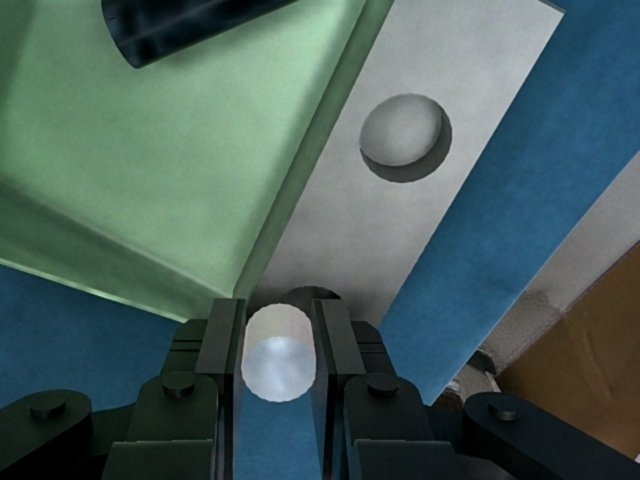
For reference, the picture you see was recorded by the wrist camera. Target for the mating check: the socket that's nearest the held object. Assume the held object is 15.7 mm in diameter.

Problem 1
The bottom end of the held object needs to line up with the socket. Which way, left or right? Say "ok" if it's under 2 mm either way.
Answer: right
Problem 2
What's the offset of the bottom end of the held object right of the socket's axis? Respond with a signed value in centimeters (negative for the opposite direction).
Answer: -0.7
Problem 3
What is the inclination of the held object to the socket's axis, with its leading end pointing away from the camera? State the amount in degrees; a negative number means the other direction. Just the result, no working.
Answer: +10
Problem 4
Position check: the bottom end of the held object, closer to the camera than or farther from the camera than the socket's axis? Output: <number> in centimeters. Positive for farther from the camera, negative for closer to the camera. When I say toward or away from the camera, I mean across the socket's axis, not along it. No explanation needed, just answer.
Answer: 0.0
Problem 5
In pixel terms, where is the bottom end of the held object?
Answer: (279, 334)
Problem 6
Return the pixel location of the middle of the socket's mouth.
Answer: (309, 320)
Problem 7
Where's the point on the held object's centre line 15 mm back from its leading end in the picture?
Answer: (279, 367)
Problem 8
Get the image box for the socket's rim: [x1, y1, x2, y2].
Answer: [268, 285, 349, 352]
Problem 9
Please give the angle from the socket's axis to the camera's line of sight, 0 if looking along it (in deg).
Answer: 36°
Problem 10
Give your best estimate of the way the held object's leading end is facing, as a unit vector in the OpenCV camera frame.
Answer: [-0.06, -0.31, 0.95]
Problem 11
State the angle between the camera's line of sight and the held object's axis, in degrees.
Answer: 26°
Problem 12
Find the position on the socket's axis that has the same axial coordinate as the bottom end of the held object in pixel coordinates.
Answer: (310, 334)
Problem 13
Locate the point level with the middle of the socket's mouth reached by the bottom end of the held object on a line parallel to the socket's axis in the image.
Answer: (279, 320)
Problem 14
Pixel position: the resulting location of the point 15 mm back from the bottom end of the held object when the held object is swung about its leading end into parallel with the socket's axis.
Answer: (279, 377)
